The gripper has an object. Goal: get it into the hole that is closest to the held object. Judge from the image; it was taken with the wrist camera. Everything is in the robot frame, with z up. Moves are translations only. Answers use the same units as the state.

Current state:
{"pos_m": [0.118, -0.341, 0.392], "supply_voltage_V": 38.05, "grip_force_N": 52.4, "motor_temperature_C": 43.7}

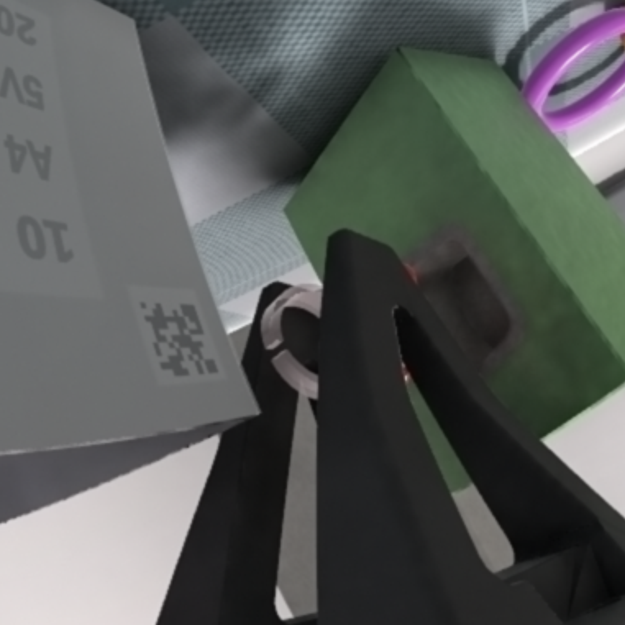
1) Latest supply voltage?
38.05 V
